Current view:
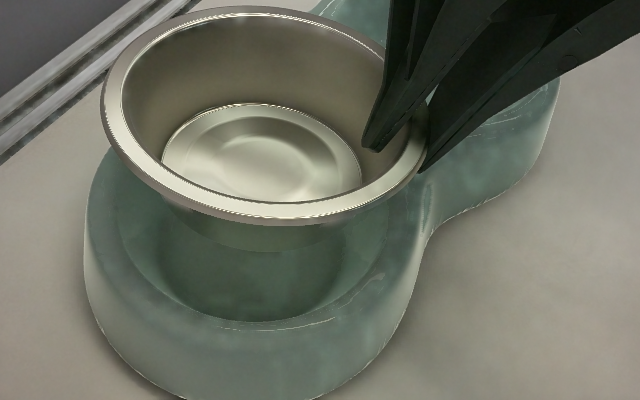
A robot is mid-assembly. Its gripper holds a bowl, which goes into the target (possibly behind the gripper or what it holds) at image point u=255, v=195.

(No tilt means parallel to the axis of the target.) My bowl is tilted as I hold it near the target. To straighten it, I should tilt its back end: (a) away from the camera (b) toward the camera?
b
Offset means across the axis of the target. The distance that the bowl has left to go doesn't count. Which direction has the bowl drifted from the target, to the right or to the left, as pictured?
It has drifted to the right.
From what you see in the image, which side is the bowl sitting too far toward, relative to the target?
The right
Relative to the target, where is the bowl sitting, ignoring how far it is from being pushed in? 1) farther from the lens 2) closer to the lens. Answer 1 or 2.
1
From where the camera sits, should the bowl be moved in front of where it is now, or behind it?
in front
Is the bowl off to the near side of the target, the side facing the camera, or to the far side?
far
